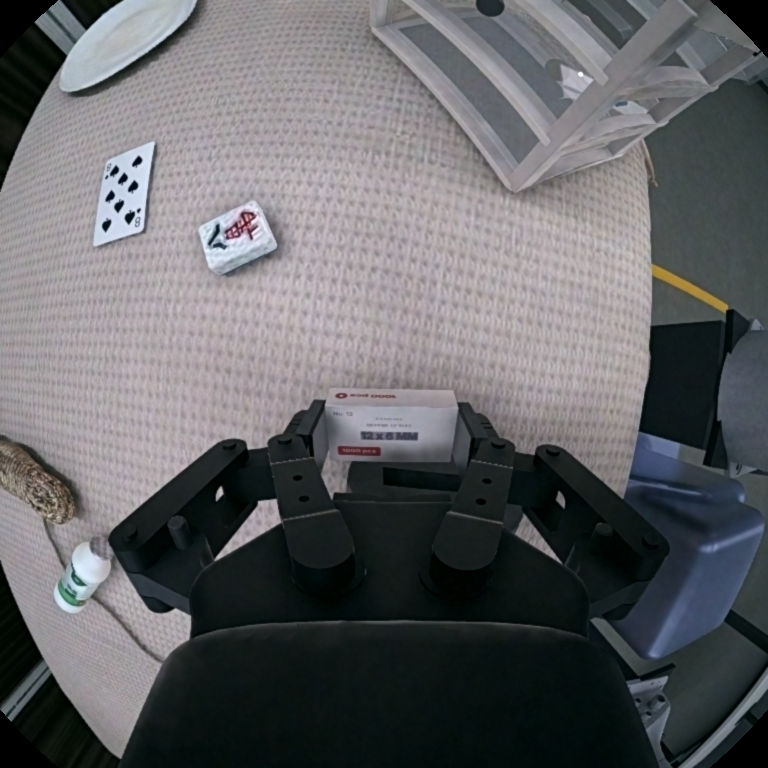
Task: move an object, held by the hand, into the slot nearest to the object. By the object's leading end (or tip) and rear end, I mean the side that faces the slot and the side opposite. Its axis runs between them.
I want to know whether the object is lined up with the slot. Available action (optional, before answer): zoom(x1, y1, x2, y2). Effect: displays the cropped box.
zoom(210, 180, 630, 600)
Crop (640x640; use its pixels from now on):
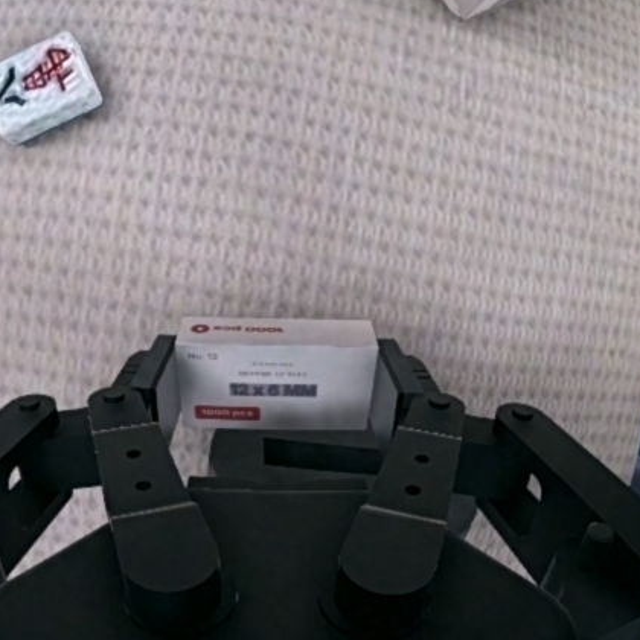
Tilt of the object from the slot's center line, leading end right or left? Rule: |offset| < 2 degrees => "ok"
Right
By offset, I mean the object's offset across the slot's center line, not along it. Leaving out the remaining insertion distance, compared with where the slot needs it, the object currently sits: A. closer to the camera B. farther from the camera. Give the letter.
A
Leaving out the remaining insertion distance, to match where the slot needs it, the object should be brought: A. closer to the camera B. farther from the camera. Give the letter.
B
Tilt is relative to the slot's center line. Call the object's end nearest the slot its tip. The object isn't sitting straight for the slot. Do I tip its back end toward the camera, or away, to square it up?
Away
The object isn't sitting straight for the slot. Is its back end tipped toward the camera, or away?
Toward
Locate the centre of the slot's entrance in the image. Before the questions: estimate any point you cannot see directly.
(349, 459)
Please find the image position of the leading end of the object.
(274, 414)
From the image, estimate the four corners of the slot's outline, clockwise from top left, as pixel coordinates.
(263, 437), (421, 452), (434, 478), (264, 464)
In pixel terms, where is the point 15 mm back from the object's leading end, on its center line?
(275, 375)
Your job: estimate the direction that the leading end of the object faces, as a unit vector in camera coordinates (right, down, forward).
[-0.01, 0.88, 0.47]
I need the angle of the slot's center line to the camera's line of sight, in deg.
58
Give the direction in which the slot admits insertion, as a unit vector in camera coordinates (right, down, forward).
[-0.15, 0.94, 0.31]
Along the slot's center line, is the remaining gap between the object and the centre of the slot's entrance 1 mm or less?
No
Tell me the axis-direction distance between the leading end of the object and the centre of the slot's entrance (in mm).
13
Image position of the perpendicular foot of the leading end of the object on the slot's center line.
(358, 424)
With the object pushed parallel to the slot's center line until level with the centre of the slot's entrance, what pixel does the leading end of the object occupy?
(267, 450)
